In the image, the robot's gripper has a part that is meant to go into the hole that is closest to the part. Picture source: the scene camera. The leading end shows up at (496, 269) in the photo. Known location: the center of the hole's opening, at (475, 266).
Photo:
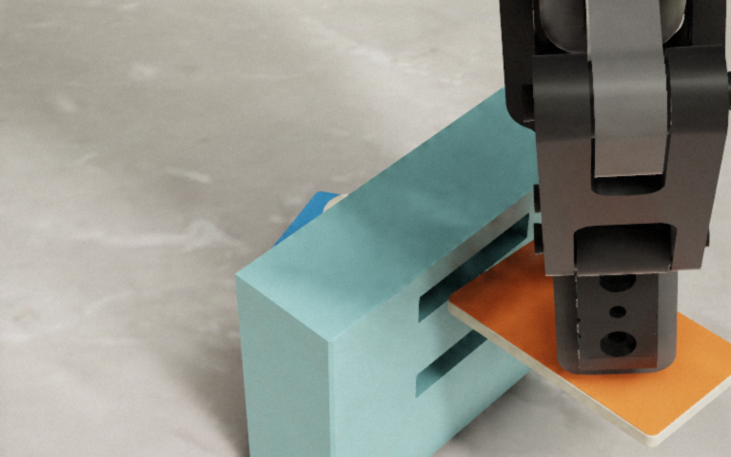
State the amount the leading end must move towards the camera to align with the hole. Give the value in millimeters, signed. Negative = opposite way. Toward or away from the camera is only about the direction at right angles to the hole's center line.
3.1

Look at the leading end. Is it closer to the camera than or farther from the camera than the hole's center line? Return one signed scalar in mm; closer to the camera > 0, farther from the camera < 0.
-3.1

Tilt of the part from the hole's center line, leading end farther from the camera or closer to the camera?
farther

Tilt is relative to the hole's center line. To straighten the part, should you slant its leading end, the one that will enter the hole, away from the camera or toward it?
toward
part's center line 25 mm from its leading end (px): (588, 328)
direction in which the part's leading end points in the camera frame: [-0.68, -0.45, 0.58]
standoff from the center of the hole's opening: 2.9 mm
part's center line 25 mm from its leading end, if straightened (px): (592, 331)
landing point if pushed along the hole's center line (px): (485, 262)
